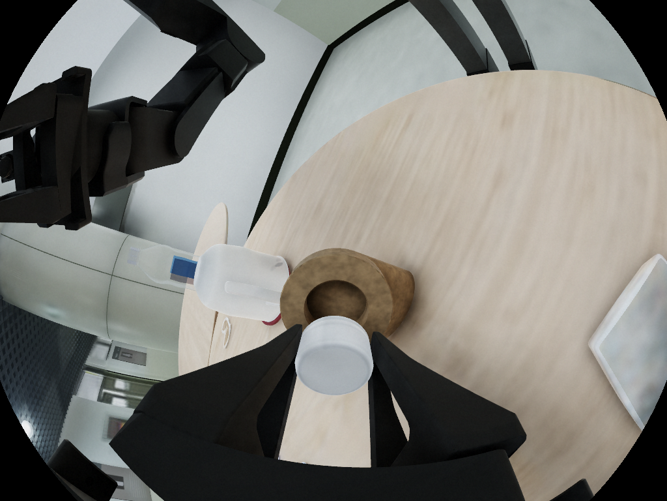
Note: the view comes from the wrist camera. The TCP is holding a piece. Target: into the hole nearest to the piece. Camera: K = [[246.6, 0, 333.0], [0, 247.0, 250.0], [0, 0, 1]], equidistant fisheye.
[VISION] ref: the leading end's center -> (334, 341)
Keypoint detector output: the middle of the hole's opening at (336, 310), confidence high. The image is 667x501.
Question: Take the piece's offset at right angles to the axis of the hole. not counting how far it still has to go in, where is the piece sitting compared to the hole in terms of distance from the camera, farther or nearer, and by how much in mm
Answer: farther, 8 mm
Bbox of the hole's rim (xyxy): [303, 280, 368, 338]
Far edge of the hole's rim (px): (335, 338)
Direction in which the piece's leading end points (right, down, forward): [0.02, -0.27, 0.96]
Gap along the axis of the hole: 18 mm
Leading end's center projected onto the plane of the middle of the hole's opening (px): (335, 323)
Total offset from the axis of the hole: 8 mm
